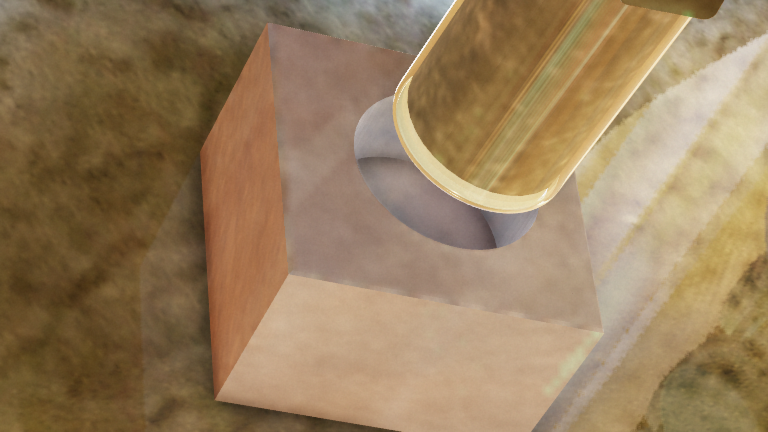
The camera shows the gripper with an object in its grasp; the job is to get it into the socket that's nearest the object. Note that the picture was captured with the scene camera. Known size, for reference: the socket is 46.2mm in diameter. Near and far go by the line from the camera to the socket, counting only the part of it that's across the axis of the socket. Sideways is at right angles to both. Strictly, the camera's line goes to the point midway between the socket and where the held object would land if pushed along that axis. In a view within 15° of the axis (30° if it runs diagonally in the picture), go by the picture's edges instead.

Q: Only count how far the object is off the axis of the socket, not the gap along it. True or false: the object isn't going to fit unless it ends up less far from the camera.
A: True

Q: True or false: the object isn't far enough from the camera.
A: False

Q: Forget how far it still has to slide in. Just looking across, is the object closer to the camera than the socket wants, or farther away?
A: farther away

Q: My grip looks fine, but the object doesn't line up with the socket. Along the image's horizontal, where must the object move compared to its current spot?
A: To the left of it.

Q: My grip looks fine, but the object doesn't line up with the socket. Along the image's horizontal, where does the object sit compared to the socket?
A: To the right of it.

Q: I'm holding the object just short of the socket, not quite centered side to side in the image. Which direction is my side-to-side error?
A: Rightward.

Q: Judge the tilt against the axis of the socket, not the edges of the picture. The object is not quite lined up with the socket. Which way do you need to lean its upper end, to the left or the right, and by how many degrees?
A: To the left, 2.6°
